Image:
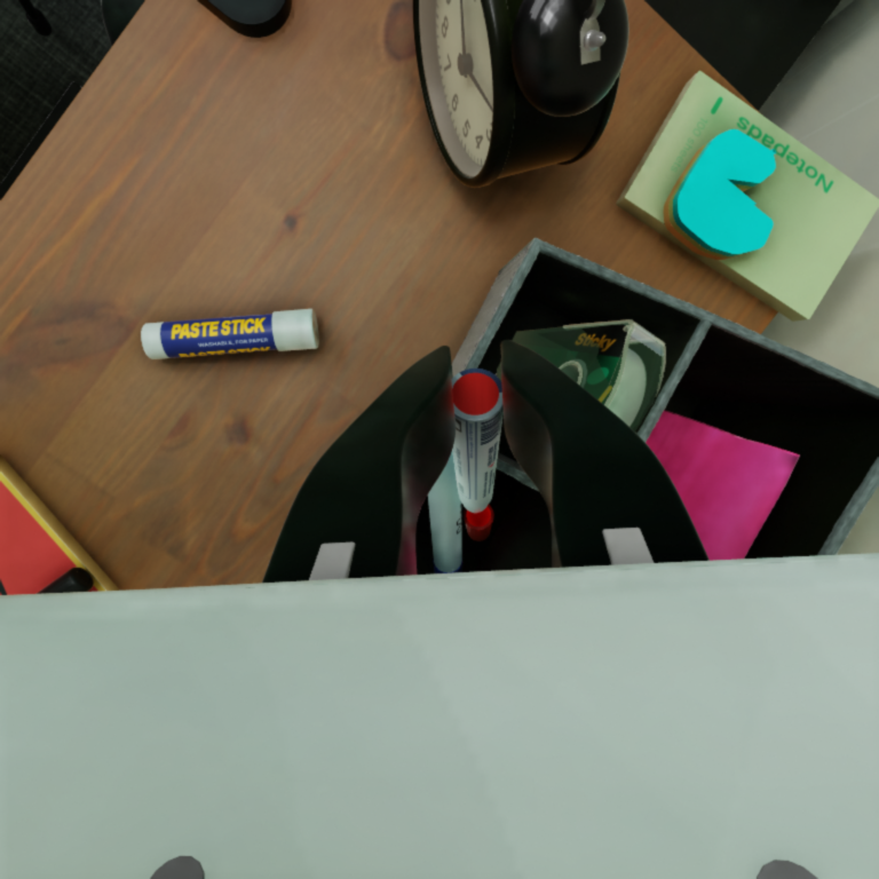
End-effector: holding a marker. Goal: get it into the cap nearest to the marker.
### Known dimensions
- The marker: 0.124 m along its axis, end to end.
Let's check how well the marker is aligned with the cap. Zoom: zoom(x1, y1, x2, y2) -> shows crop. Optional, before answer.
zoom(430, 470, 550, 590)
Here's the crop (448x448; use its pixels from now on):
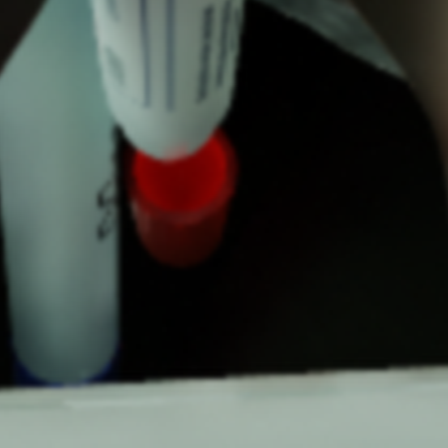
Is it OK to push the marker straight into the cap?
Yes. It's lined up and straight, so push it straight in.
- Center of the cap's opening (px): (180,167)
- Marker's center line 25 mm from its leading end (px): (168,95)
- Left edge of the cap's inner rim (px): (134,168)
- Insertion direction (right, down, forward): [0.07, 0.38, 0.92]
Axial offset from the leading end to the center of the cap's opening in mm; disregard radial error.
Hard to tell from nearly end-on: roughly 0 to 16 mm. A side view would settle it.
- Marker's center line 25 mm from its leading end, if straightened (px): (166,96)
